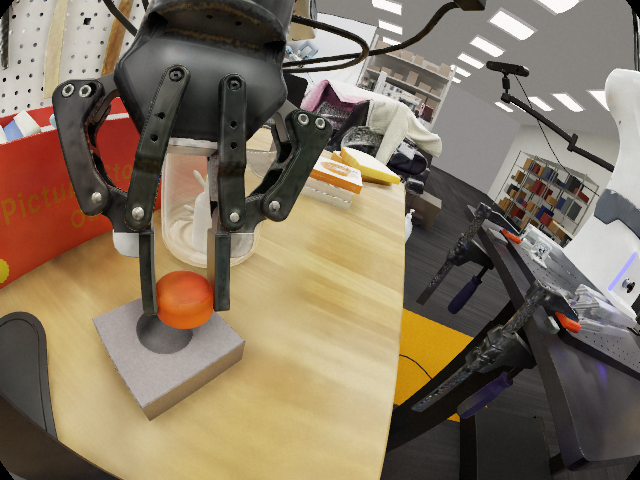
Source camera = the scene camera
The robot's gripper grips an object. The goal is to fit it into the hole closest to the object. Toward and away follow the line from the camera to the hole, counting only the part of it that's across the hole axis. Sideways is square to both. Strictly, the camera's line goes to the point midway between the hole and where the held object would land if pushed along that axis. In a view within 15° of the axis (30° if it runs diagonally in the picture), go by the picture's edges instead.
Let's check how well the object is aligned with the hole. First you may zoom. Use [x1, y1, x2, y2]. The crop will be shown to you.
[110, 240, 260, 390]
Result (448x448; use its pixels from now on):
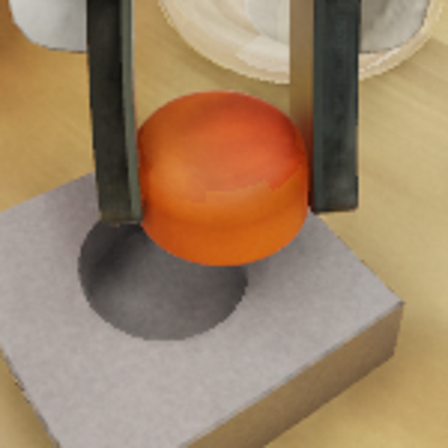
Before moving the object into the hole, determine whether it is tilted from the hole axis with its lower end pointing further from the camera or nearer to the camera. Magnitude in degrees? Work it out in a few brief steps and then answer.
Lower end at (222, 202)
10 mm back along its center line: (219, 156)
If it were straight, that would be at (220, 160)
The difference has a component of 5.2 px further from the camera
At about 4.66 px/mm, that's 5.2 / 4.66 = 1.1 mm
Its tail end leans asin(1.1 / 10) = 6° that way, so its lower end points nearer to the camera
=> nearer, 6°
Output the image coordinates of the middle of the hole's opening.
(162, 264)
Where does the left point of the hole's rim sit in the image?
(77, 267)
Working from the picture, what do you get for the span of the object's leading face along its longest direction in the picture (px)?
172 px
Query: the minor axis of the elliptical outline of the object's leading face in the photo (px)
123 px
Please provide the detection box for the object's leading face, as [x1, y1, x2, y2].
[136, 145, 308, 268]
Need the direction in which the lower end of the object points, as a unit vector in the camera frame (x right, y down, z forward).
[-0.25, 0.87, 0.42]
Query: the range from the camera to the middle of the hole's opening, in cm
14.8 cm
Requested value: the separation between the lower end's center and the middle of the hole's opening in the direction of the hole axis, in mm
13.8 mm
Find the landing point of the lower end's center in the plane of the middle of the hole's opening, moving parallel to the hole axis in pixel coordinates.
(224, 252)
